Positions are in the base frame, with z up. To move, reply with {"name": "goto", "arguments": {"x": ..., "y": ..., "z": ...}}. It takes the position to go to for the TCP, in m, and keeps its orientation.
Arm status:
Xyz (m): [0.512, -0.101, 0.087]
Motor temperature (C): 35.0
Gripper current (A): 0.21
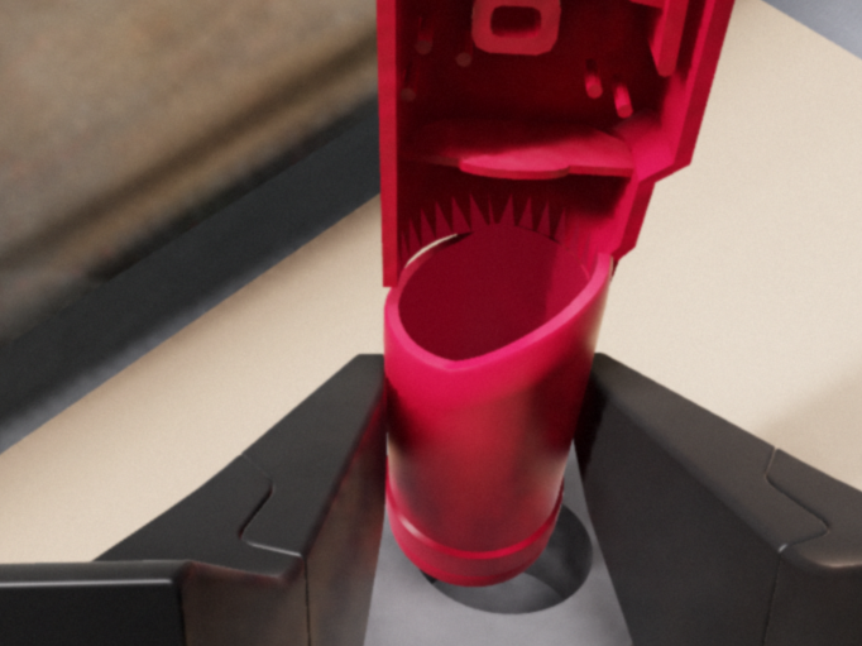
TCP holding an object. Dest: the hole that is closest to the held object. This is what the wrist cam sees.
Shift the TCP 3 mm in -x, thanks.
{"name": "goto", "arguments": {"x": 0.509, "y": -0.101, "z": 0.087}}
